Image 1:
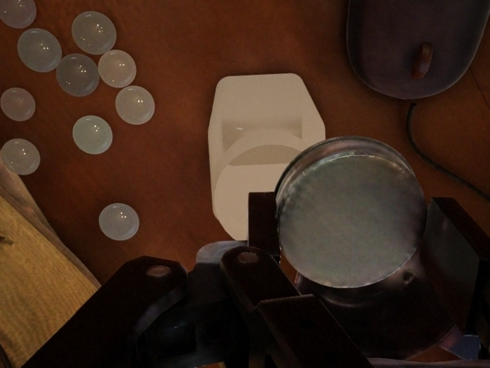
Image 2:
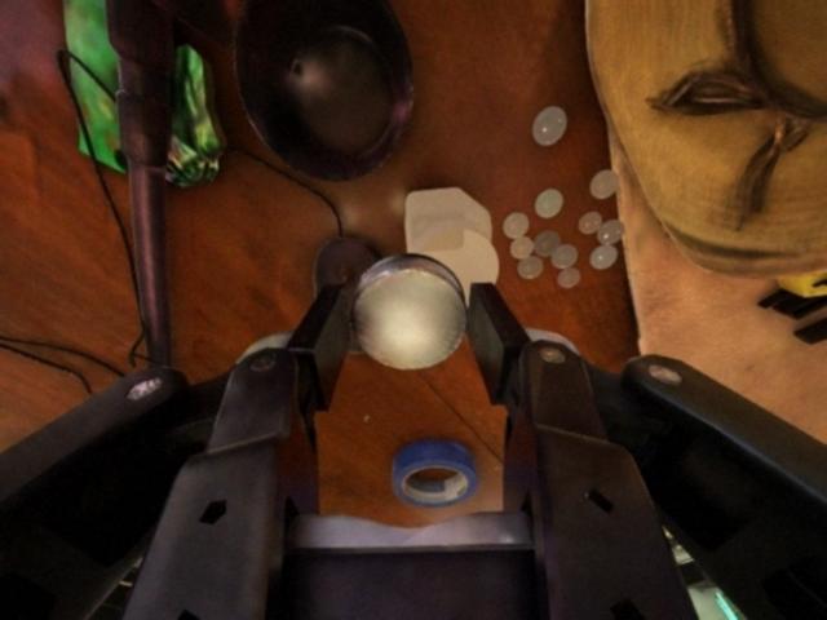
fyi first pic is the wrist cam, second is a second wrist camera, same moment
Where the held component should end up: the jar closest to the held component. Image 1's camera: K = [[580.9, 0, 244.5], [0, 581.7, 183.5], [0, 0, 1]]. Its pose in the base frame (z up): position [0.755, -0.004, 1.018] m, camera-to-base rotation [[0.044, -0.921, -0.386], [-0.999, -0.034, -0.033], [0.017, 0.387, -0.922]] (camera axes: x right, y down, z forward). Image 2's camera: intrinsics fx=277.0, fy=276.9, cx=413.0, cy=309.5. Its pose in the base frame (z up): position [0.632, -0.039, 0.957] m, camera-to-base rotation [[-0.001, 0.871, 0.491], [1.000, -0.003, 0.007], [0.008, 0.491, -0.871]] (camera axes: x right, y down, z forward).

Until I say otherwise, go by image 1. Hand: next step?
Shift the held component 2.14 cm left. Then guide it straight on.
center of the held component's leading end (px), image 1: (344, 206)
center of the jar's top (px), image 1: (271, 199)
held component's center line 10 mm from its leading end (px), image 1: (351, 221)
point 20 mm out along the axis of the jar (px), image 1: (275, 227)
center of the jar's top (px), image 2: (455, 273)
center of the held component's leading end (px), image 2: (409, 307)
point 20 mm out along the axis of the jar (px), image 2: (463, 293)
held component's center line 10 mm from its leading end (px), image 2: (409, 321)
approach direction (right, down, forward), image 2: [-0.01, -0.49, 0.87]
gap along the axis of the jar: 1.86 cm
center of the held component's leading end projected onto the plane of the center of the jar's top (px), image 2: (409, 287)
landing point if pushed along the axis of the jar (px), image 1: (334, 182)
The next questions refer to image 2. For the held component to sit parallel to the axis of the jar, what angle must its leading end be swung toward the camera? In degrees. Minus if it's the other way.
+0.6
